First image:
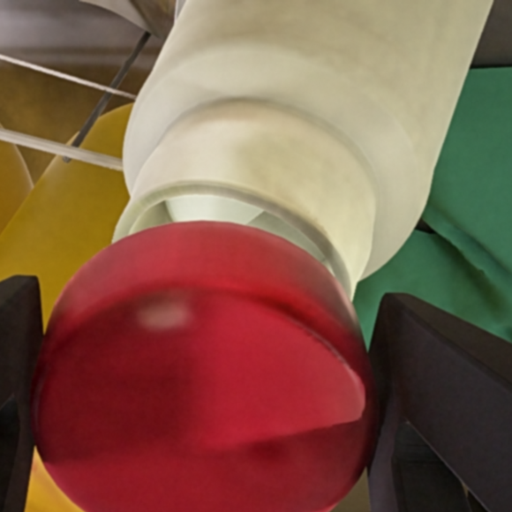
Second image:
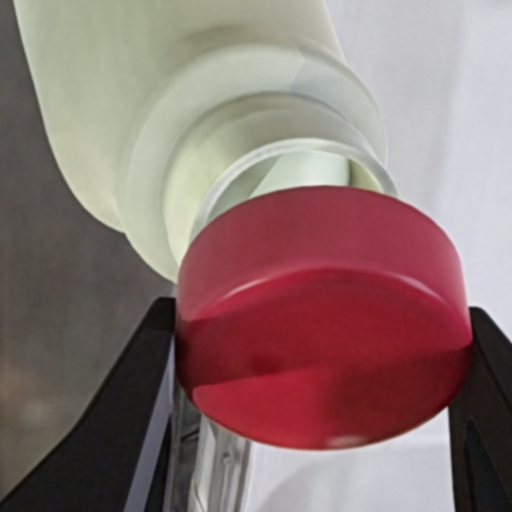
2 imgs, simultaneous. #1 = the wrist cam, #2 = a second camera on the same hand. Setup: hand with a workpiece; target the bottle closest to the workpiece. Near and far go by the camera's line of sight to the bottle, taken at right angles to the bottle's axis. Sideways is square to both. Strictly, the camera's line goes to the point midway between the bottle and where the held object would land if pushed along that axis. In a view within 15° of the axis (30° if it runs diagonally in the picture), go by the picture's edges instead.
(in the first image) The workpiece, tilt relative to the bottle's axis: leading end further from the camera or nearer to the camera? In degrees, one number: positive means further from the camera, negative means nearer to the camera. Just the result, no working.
20
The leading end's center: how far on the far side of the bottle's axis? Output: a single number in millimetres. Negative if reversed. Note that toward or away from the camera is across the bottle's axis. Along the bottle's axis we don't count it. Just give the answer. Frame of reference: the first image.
0.0
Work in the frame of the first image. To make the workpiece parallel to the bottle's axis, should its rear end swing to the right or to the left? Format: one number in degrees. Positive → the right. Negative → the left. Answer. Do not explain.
-12
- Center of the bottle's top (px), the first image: (223, 284)
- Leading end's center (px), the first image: (200, 363)
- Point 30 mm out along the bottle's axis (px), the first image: (148, 472)
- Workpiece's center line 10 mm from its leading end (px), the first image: (199, 415)
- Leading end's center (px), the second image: (320, 288)
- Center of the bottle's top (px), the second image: (297, 241)
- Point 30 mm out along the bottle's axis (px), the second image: (369, 358)
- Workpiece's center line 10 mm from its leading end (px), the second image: (322, 347)
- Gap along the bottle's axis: 13.5 mm
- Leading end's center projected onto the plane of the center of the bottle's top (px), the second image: (291, 240)
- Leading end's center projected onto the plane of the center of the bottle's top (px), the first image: (230, 286)
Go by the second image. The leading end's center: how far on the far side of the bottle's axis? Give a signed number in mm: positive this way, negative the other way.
-0.6
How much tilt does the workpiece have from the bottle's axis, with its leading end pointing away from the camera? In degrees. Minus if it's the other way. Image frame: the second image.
-7
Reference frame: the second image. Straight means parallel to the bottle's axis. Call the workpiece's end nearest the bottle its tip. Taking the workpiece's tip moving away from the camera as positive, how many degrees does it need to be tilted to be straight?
7°
